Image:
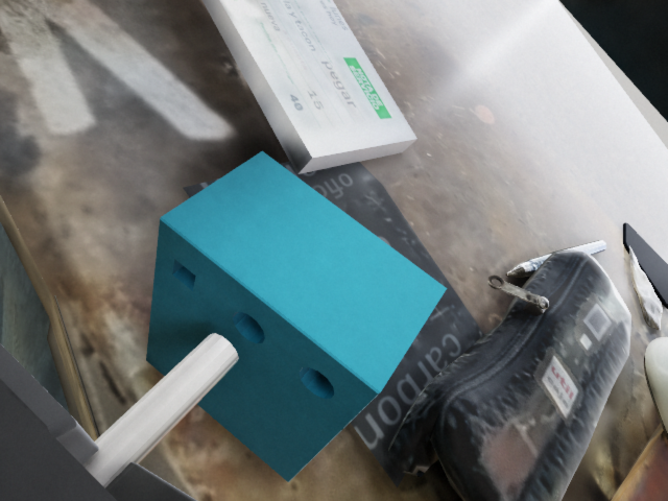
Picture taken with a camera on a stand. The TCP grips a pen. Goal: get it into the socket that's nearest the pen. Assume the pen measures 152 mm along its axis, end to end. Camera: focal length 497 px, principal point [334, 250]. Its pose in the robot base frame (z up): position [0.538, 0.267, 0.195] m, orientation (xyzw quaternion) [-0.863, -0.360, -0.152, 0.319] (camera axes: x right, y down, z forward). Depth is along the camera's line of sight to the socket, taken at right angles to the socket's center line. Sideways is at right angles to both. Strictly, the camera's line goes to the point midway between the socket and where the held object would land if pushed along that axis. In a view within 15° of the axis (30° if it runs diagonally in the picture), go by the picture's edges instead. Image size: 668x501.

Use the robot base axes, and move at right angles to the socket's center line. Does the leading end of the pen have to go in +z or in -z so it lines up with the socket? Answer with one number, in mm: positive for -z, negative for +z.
-3.0
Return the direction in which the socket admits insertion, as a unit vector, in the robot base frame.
[0.00, 1.00, 0.00]
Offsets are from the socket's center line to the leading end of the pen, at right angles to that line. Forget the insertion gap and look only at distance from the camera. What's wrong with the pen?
Too far from the camera.
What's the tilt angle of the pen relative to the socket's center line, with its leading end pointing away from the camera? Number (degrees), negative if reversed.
-1
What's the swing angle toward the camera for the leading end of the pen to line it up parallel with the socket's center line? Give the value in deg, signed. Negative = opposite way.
-1
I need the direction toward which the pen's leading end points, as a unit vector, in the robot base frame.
[0.01, 1.00, 0.02]
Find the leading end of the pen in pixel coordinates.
[223, 348]
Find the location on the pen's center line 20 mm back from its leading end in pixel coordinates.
[165, 404]
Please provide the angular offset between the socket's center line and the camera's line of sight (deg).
62
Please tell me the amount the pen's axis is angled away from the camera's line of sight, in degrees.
66
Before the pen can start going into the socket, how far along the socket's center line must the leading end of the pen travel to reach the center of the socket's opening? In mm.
7.6 mm
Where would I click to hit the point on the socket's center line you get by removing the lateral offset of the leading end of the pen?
[229, 346]
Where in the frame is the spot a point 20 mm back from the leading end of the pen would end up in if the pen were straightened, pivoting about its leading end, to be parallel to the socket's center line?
[166, 404]
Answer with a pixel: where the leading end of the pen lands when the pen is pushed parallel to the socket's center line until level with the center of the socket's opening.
[242, 329]
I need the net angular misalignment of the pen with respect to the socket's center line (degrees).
1
